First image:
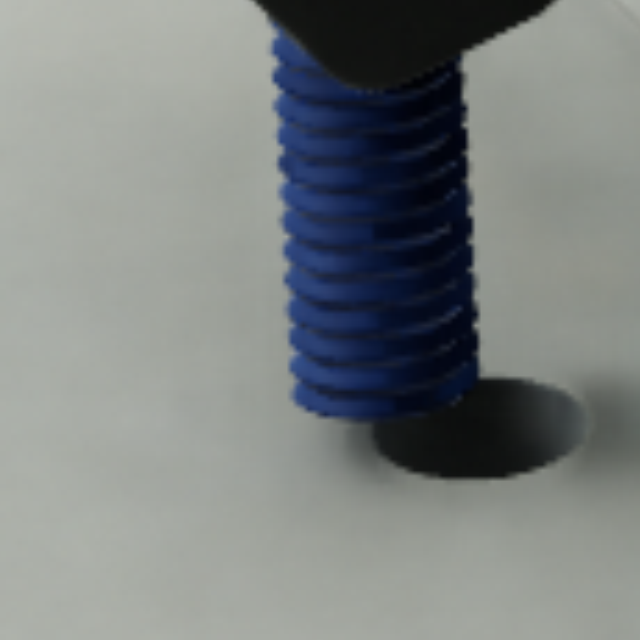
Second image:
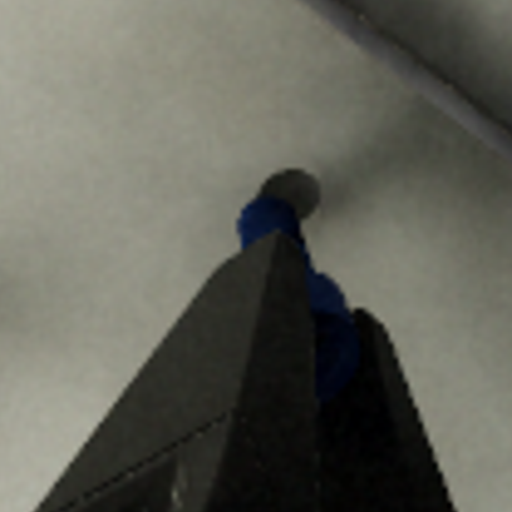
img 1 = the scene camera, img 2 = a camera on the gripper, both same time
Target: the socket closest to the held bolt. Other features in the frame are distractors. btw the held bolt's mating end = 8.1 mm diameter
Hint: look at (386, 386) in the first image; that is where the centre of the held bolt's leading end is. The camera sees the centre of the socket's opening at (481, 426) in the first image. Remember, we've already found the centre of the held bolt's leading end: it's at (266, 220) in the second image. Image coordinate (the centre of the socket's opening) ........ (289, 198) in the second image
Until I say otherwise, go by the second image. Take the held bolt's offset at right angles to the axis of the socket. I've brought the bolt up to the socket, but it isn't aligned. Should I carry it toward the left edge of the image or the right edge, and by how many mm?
The right edge, 3.9 mm
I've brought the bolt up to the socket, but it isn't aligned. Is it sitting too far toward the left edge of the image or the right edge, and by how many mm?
The left edge, 3.9 mm
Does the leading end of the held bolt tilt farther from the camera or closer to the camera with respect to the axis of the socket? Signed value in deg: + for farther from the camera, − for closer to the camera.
6
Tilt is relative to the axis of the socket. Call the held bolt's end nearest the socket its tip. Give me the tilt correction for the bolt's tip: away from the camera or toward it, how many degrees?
Toward the camera, 6°
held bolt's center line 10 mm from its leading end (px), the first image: (373, 165)
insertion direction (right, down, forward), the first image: [0.06, 0.89, 0.45]
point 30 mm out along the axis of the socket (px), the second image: (344, 362)
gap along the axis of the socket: 2.1 mm
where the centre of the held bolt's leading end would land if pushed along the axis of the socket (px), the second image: (263, 210)
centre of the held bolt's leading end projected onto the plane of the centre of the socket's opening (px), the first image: (389, 430)
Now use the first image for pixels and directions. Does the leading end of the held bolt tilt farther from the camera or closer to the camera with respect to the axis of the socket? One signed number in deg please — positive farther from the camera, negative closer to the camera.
-6
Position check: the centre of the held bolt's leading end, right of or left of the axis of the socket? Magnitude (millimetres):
left, 3.9 mm
